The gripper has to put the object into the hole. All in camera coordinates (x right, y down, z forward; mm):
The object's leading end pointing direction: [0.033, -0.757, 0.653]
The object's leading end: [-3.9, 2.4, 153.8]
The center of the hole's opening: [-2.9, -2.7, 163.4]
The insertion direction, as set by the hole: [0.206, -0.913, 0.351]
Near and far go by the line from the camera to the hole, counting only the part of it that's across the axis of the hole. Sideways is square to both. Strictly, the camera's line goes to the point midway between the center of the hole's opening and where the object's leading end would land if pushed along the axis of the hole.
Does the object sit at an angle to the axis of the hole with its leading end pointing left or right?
Left
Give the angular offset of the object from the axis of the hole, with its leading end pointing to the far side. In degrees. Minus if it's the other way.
+21
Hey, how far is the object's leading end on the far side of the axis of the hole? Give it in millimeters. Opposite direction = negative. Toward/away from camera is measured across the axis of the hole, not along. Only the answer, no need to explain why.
-7.2
